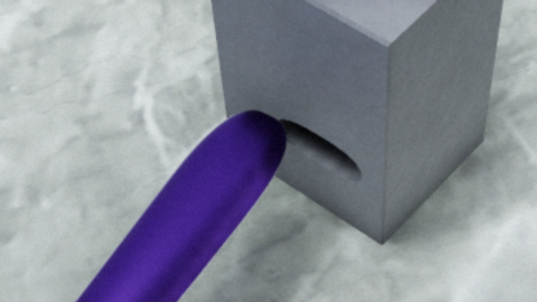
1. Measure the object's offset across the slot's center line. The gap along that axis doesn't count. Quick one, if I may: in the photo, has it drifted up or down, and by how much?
Up, 11.7 mm
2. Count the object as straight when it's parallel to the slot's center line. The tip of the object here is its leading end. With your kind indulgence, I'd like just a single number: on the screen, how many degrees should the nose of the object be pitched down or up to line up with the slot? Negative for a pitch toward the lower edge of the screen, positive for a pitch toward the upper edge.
-8°
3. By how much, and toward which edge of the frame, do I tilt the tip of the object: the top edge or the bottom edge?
8° toward the bottom edge
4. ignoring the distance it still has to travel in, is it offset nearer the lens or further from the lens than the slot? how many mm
nearer the lens, 7.1 mm
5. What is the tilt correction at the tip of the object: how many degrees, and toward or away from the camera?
4° toward the camera
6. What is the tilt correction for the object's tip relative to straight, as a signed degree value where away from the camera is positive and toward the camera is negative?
-4°
